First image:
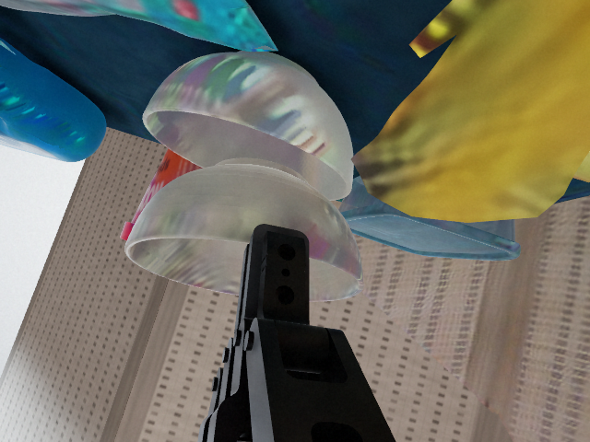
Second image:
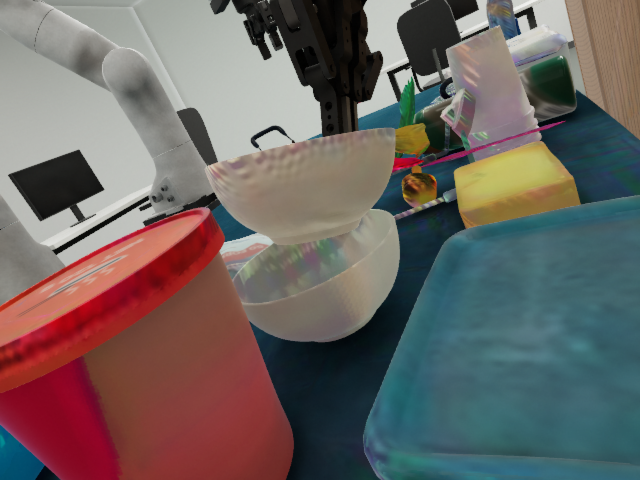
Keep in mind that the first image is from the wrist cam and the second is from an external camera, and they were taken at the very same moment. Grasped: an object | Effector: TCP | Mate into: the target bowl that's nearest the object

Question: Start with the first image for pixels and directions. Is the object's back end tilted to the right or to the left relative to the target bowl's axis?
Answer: right
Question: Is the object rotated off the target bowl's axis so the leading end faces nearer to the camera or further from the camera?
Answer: further
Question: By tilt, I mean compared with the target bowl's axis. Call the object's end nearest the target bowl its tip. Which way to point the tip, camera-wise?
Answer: Toward the camera.
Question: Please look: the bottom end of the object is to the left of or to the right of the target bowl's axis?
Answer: right
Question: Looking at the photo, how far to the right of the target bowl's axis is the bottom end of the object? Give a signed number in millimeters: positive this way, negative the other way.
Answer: 11
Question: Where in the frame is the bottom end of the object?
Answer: (262, 183)
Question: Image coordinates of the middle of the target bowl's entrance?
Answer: (249, 163)
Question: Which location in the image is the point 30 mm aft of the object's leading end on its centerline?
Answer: (252, 230)
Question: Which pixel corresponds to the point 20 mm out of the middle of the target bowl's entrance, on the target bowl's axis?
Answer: (239, 195)
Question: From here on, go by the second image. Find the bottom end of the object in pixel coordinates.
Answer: (316, 235)
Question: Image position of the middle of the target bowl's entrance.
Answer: (308, 251)
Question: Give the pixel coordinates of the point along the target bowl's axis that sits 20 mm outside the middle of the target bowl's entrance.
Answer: (295, 226)
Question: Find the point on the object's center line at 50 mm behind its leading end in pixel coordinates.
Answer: (298, 159)
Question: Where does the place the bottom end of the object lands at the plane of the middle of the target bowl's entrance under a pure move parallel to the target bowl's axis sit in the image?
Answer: (322, 247)
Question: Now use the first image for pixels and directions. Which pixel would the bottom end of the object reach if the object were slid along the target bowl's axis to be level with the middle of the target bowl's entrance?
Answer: (266, 168)
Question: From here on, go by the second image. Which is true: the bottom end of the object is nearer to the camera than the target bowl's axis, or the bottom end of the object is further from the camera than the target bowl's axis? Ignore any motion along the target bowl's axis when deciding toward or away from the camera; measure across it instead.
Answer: nearer
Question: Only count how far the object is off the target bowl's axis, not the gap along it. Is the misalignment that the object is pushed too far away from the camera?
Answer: No
